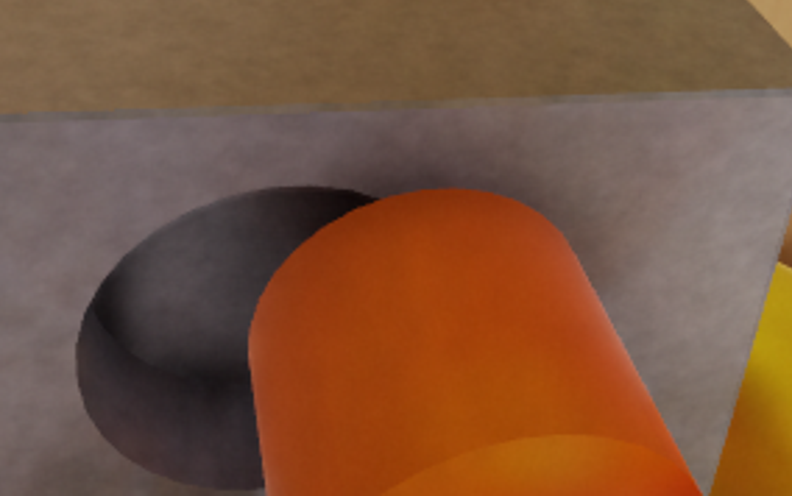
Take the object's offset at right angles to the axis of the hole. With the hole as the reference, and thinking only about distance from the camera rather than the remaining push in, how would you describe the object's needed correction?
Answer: Closer to the camera
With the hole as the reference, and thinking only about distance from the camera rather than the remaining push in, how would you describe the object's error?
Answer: Further from the camera than the target
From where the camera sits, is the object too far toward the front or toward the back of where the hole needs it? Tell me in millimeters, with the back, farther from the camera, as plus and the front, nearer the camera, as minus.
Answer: +2 mm
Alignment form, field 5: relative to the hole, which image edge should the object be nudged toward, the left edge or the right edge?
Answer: Left edge
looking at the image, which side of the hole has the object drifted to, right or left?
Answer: right
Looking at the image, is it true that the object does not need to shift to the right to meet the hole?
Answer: Yes
